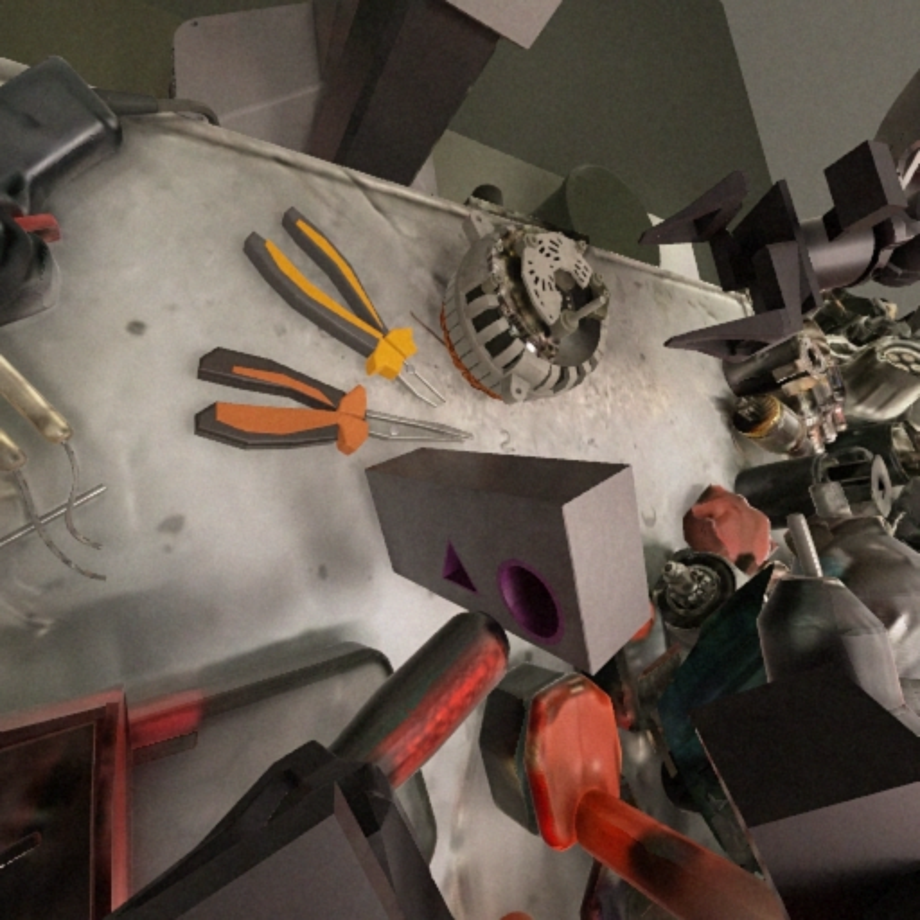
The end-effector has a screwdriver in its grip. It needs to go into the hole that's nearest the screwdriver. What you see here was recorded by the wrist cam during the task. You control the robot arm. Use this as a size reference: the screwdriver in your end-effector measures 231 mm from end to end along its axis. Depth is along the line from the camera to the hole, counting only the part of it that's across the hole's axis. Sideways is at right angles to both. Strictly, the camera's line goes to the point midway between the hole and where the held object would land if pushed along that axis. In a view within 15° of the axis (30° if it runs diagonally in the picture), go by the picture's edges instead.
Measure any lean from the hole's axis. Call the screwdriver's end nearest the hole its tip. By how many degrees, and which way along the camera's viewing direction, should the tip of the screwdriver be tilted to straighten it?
2.3° toward the camera
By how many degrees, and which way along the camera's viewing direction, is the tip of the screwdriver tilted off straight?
2.3° away from the camera
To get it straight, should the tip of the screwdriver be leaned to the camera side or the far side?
Lean it 2.3° to the camera side.
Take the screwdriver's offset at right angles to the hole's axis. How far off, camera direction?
3 mm too far from the camera.
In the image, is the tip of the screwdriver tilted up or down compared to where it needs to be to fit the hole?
up
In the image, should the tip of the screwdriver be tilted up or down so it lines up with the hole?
down
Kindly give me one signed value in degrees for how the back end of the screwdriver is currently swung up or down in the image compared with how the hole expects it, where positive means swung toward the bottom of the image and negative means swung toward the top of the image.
+10.1°
